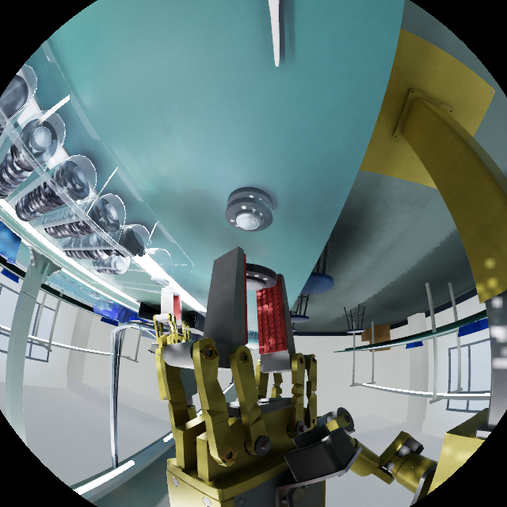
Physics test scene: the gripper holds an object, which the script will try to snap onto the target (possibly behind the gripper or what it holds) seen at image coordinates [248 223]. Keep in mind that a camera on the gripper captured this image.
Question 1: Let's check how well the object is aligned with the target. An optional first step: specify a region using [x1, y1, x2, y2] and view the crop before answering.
[220, 190, 330, 300]
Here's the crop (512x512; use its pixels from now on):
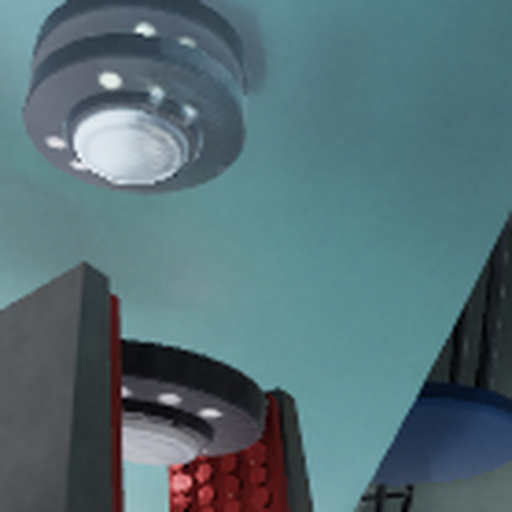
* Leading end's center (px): [147, 386]
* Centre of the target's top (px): [130, 154]
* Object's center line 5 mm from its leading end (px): [141, 418]
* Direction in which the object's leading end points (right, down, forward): [0.15, -0.89, 0.42]
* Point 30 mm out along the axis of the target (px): [108, 324]
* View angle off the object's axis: 70°
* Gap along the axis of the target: 34.6 mm
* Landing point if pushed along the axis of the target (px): [167, 195]
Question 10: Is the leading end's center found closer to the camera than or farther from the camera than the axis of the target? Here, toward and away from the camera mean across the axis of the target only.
Farther
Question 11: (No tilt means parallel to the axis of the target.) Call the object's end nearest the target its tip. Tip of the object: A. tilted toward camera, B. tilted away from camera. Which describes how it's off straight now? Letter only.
A
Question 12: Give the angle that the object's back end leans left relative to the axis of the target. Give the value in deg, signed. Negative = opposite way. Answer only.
3
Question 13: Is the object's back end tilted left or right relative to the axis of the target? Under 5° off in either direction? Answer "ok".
ok
